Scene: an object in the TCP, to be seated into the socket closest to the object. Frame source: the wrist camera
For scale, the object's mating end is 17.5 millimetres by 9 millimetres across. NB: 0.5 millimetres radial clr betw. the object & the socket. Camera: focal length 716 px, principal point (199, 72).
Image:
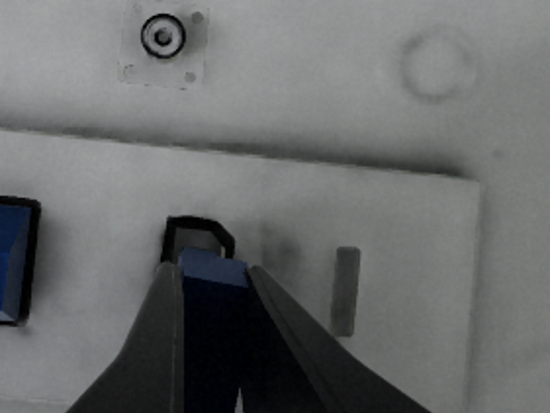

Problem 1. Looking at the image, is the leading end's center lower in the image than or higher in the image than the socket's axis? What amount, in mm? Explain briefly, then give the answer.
Leading end at (197, 295), socket at (196, 278)
Gap along the axis ≈ 5.2 mm
Pushed straight in, it lands at (196, 288)
Its miss has a component of 10.2 px toward the bottom of the picture
Scale that way ≈ 5.31 px/mm
Offset = 10.2 / 5.31 = 1.9 mm
=> 1.9 mm lower
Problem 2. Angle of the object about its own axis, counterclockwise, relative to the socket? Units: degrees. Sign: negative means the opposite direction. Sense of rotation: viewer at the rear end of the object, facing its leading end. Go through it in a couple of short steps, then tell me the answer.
Across its leading end, its midline runs from (173, 291) to (221, 300)
Matched to the socket, that would run from (173, 293) to (222, 297)
So it's rolled about 5° clockwise
=> -5
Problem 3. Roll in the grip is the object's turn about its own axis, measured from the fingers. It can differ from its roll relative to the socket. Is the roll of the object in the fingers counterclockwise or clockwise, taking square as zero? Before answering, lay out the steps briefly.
Across its leading end, its midline runs from (173, 291) to (221, 300)
Square in the fingers, that would run from (173, 294) to (222, 296)
So it's rolled about 8° clockwise
=> Clockwise
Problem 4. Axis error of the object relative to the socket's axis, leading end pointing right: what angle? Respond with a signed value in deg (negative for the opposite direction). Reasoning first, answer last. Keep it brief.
Leading end at (197, 295)
20 mm back along its center line: (205, 337)
If it were straight, that would be at (203, 328)
The difference has a component of 2.5 px right
At about 6.4 px/mm, that's 2.5 / 6.4 = 0.4 mm
Its rear end leans asin(0.4 / 20) = 1° that way, so its leading end points left
=> -1
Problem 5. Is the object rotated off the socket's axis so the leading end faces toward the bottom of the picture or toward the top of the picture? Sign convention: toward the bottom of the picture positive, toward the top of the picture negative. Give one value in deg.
-4
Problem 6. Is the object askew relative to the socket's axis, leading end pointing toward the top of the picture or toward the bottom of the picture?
Up
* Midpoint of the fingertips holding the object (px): (204, 281)
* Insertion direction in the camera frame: [-0.05, 0.06, 1.00]
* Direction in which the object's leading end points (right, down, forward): [-0.07, -0.02, 1.00]
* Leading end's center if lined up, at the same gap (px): (197, 285)
